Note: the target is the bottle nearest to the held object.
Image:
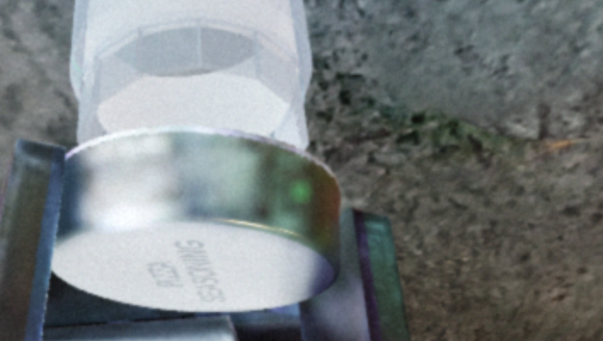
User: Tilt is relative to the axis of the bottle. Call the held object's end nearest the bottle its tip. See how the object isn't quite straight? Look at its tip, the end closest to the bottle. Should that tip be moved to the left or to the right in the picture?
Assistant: Left
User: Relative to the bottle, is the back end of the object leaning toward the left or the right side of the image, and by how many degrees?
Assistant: Toward the left side, 5 degrees
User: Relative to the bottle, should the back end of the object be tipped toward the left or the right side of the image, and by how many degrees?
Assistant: Toward the right side, 5 degrees
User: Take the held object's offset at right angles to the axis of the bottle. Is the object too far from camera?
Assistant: No
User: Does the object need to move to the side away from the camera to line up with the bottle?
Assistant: Yes
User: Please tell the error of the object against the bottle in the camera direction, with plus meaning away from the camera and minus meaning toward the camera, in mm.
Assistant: -2.2 mm
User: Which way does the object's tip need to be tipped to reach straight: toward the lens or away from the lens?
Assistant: Away from the lens, by 13°.
